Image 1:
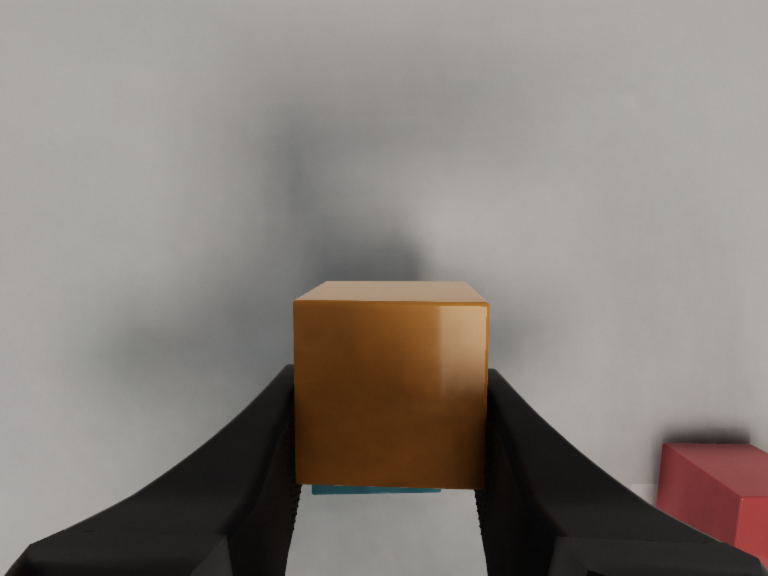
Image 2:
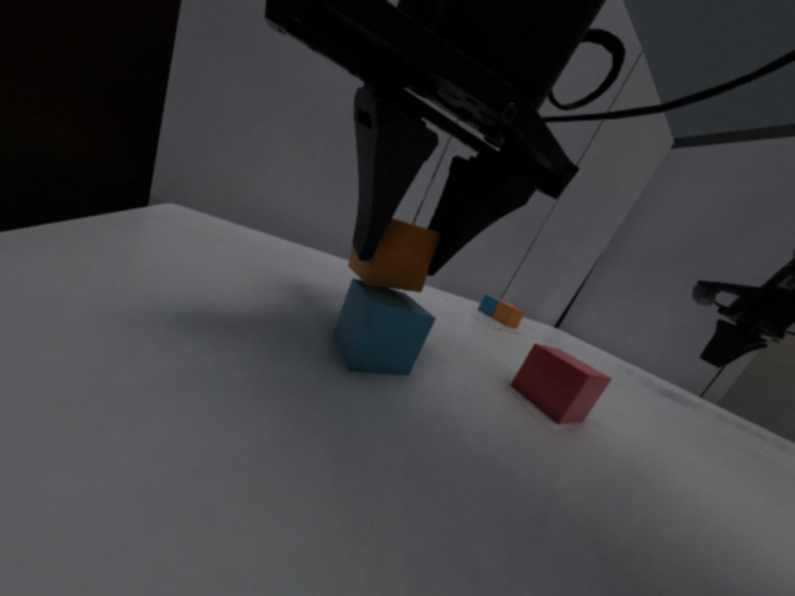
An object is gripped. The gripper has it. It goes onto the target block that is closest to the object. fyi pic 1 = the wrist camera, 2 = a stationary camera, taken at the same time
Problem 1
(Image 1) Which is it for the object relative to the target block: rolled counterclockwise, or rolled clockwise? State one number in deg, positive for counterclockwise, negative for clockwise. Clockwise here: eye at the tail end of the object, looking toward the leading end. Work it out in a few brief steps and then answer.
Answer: Across its leading end, its midline runs from (325, 348) to (464, 350)
Matched to the target block, that would run from (325, 346) to (463, 352)
So it's rolled about 1° counterclockwise
So: 1
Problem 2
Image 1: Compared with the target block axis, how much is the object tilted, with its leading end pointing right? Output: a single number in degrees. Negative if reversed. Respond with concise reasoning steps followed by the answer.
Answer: Leading end at (394, 349)
30 mm back along its center line: (390, 382)
If it were straight, that would be at (408, 381)
The difference has a component of 16.9 px left
At about 4.4 px/mm, that's 16.9 / 4.4 = 3.8 mm
Its tail end leans asin(3.8 / 30) = 7° that way, so its leading end points right
So: 7
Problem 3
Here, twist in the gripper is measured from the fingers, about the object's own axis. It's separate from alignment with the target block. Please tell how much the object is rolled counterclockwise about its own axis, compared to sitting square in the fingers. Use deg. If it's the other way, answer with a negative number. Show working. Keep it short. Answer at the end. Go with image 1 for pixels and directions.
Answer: Across its leading end, its midline runs from (325, 348) to (464, 350)
Square in the fingers, that would run from (325, 346) to (463, 352)
So it's rolled about 1° counterclockwise
So: 1
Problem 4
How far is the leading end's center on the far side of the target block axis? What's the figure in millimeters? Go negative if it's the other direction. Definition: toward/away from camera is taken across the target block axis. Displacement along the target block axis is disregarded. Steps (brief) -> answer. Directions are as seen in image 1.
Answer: Image 1: leading end at (394, 349), target block at (378, 432)
Image 2: leading end at (383, 279), target block at (392, 296)
Let g be the gap along the axis, d the offset away from image 1's camera, and s the offset to the right in image 1
s ≈ 10.8 mm
In image 1 it looks -21.9 mm out along the axis: 0.4 g + 0.91 d - 0.08 s = -21.9
In image 2 it looks 8.6 mm out along the axis: 0.98 g - 0.14 d + 0.15 s = 8.6
Solving: g = 3.6 mm, d = -24.7 mm
So: -24.7
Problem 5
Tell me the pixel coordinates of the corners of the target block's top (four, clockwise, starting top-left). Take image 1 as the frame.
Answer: (311, 367), (447, 367), (442, 494), (310, 497)
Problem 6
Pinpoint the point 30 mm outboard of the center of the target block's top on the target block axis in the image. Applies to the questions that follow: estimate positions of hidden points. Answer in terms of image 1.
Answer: (387, 484)
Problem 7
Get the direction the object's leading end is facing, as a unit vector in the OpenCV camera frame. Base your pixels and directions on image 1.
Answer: [0.05, -0.12, 0.99]
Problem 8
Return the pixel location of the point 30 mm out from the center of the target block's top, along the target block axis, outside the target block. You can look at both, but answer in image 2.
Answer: (412, 249)
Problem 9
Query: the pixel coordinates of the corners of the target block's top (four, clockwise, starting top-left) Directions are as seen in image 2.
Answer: (352, 277), (405, 292), (437, 317), (375, 302)
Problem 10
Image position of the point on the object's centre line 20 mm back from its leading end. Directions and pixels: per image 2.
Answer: (390, 250)
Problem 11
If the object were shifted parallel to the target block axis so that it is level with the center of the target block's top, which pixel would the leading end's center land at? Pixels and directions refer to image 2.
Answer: (381, 283)
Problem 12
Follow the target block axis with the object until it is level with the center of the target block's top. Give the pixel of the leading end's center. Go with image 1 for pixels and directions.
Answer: (393, 346)
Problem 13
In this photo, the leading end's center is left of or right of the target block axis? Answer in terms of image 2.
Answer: left
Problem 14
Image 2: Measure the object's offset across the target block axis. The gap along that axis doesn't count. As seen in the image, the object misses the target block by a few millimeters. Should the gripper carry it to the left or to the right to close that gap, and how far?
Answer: To the right, 9.9 mm
